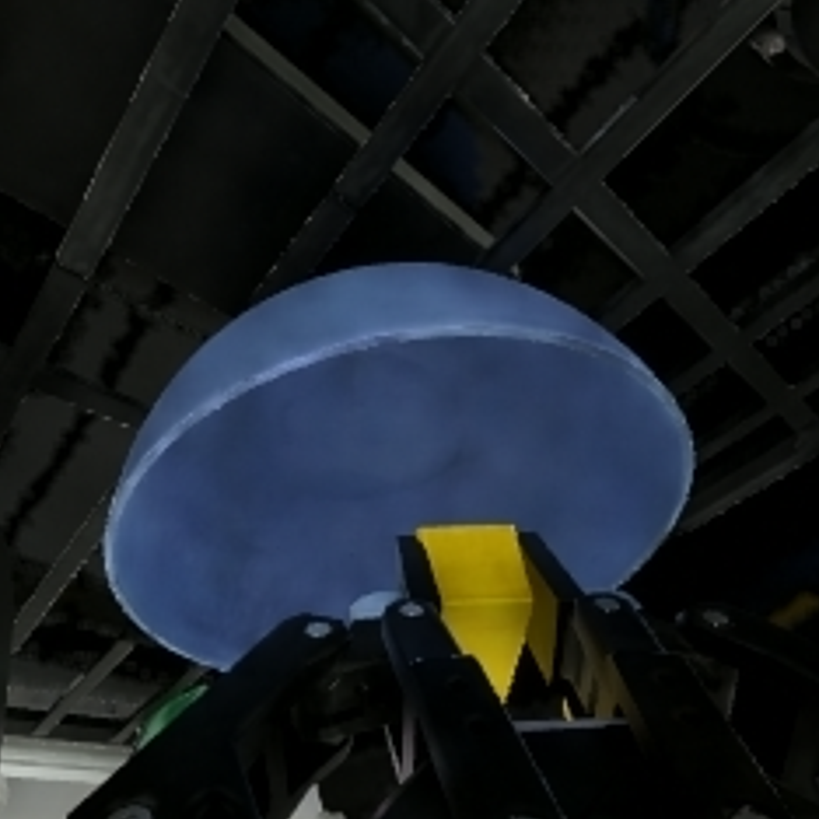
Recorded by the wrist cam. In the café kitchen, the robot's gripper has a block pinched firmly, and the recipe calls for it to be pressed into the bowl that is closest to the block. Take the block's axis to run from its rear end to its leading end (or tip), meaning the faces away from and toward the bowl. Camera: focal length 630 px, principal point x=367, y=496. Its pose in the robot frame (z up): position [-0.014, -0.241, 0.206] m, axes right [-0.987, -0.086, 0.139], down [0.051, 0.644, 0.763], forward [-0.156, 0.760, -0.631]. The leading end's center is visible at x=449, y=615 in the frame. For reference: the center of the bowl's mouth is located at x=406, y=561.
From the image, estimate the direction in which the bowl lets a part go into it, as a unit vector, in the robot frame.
[0.00, 0.00, -1.00]
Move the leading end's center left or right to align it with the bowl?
Left
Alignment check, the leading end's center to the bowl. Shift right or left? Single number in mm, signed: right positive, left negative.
-8.8
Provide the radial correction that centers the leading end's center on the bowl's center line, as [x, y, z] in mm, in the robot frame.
[12.7, -12.1, 0.0]
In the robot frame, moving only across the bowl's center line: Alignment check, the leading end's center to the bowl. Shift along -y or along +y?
-y
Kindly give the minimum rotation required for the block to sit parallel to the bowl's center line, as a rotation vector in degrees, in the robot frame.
[-7, -5, 0]
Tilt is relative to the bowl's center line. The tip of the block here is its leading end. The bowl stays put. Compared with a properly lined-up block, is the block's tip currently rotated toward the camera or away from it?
The tip is rotated 7.7° away from the camera.
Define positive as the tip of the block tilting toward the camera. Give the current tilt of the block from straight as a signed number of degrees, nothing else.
-7.7
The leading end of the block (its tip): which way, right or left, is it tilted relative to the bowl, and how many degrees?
Right, 2.9°
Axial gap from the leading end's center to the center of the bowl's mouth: 13.0 mm
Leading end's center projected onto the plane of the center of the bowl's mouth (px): x=440, y=580
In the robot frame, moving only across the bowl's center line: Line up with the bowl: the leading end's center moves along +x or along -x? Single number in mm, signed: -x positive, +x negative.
-12.7
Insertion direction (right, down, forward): [-0.14, -0.76, 0.63]
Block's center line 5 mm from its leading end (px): x=451, y=629
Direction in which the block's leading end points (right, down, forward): [-0.06, -0.69, 0.72]
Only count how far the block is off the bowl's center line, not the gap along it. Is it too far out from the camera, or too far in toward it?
Too far out from the camera, 15.1 mm.
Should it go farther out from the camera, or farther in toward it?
Farther in toward the camera, 15.1 mm.
